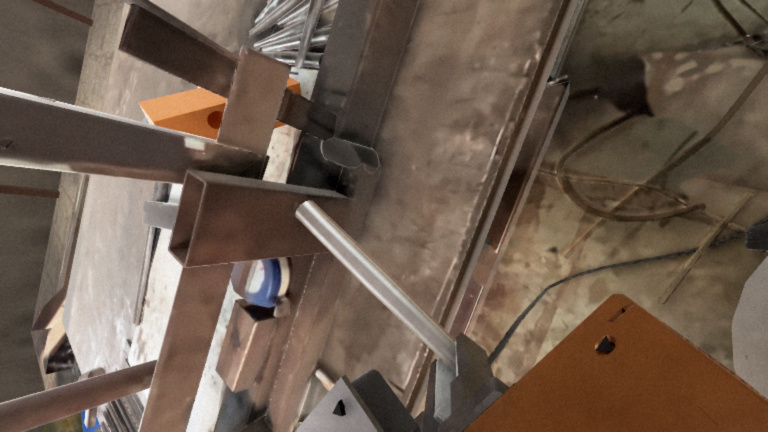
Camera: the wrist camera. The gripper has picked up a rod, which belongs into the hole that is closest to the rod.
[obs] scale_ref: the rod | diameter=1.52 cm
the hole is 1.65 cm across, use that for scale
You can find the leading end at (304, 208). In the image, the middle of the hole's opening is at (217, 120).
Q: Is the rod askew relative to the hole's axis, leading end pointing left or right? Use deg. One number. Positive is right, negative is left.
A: -4
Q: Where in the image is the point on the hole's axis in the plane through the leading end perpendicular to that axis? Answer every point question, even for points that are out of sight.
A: (302, 201)
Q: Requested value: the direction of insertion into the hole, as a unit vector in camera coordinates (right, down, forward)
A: [-0.67, -0.54, 0.51]
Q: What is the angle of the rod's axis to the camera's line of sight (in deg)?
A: 59
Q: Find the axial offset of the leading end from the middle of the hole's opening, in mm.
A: 140
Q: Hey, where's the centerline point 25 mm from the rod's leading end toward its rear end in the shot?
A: (328, 232)
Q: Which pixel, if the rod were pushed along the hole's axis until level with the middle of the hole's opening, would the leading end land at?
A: (220, 126)
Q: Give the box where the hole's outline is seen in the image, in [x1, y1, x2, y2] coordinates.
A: [207, 110, 227, 129]
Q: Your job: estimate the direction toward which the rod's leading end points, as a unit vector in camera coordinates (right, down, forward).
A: [-0.71, -0.62, 0.33]
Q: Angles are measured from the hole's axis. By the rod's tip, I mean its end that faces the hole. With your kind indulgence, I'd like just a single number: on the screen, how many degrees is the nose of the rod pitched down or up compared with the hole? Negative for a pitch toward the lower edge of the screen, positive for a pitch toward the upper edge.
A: +11°
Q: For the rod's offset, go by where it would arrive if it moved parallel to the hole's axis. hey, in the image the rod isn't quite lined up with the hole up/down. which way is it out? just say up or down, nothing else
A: down
